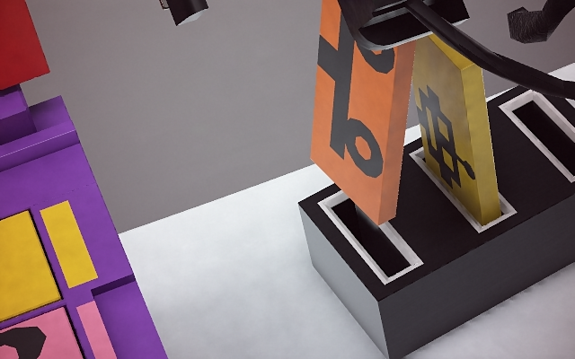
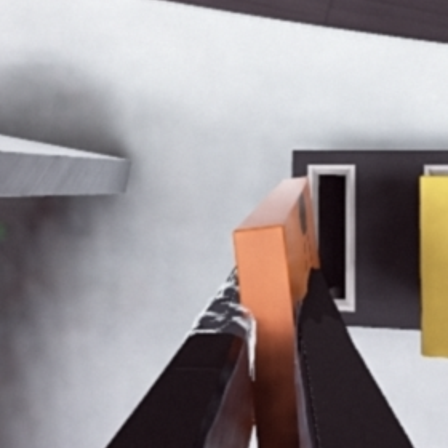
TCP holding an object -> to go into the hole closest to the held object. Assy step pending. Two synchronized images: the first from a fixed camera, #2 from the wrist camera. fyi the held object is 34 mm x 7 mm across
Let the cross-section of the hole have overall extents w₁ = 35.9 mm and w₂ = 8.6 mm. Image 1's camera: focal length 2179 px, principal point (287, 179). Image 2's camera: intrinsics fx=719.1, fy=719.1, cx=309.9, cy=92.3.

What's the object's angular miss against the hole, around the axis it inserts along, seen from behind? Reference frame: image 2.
7 degrees counterclockwise

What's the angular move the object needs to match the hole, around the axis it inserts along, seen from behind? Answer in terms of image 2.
7 degrees clockwise

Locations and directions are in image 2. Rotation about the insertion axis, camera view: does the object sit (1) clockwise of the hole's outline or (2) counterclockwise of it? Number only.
2

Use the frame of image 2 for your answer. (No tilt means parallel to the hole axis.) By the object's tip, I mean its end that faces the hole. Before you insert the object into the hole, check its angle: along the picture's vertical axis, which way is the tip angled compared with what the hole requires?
Up

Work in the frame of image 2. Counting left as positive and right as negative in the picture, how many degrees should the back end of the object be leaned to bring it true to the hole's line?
11°

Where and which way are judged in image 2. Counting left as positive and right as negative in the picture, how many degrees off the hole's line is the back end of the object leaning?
-11°

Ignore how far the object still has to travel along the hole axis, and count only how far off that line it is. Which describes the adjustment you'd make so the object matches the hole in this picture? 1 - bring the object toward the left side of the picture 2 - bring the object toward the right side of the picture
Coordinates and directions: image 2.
2

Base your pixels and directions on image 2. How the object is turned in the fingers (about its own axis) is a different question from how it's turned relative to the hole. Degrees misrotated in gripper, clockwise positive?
-8°

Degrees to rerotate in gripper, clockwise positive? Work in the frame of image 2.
+8°
